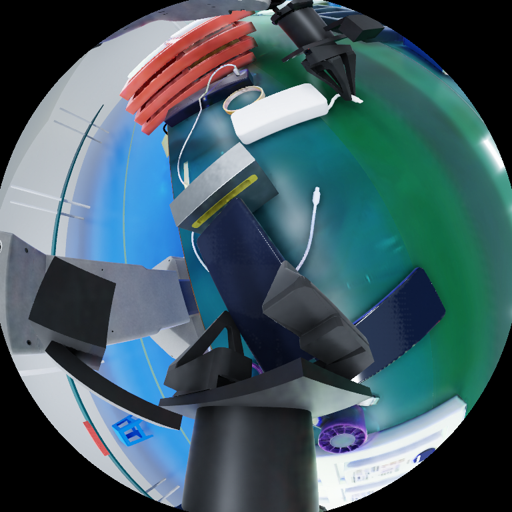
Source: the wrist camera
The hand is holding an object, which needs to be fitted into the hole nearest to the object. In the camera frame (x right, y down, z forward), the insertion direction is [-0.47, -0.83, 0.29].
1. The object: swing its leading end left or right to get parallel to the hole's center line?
right

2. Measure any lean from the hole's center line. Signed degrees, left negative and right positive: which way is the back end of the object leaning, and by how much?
+2°

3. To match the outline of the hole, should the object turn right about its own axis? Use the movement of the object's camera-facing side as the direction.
yes

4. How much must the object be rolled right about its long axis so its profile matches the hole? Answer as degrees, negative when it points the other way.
7

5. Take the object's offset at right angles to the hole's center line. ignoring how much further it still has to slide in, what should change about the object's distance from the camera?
make it closer

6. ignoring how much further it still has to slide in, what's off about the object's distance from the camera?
it's too far

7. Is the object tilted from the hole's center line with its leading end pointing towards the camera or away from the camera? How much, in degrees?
6° away

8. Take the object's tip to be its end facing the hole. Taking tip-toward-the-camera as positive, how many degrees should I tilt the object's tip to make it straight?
6 degrees
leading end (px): (215, 219)
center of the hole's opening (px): (222, 202)
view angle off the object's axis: 51°
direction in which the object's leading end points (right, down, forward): [-0.49, -0.78, 0.39]
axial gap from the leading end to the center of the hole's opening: 10.0 mm
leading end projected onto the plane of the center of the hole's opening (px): (212, 213)
